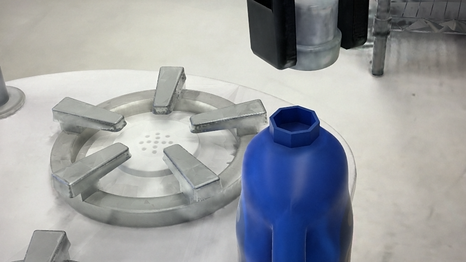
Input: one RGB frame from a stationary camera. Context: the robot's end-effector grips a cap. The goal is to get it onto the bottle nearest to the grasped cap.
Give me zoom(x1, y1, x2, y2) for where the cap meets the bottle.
zoom(140, 0, 400, 260)
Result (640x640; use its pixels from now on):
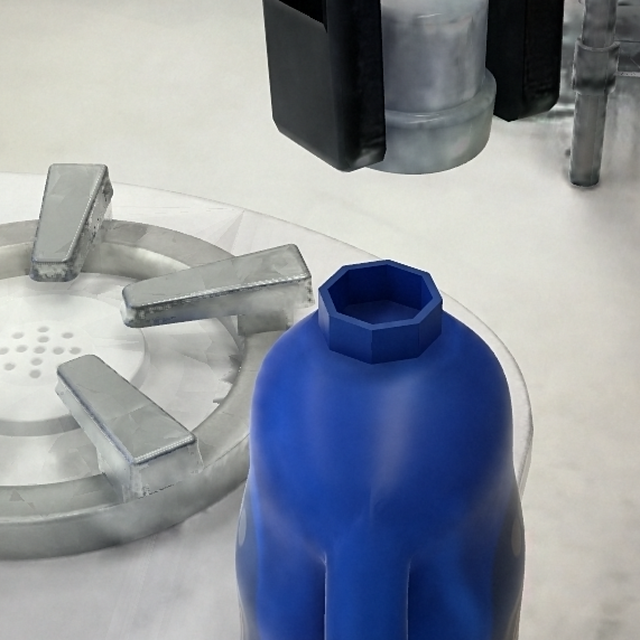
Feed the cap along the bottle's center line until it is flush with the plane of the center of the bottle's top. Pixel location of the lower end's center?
[400, 310]
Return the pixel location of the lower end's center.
[403, 128]
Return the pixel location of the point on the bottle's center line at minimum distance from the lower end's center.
[381, 112]
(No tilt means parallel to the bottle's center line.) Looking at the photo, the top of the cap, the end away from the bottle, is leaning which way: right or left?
right
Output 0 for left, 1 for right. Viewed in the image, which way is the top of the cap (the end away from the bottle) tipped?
1
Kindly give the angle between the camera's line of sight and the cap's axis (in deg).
56
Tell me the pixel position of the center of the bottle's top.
[379, 293]
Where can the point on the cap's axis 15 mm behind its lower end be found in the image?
[413, 38]
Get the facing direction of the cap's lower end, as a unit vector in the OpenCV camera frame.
[-0.02, 0.76, 0.65]
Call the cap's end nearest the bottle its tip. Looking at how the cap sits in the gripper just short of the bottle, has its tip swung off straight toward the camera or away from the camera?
Its tip has swung 5° away from the camera.
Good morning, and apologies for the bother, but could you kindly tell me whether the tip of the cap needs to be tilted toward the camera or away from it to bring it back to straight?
Toward
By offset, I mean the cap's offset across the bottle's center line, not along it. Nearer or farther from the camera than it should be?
nearer
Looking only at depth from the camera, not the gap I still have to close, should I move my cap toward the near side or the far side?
Toward the far side.
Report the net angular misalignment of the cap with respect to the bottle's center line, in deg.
7
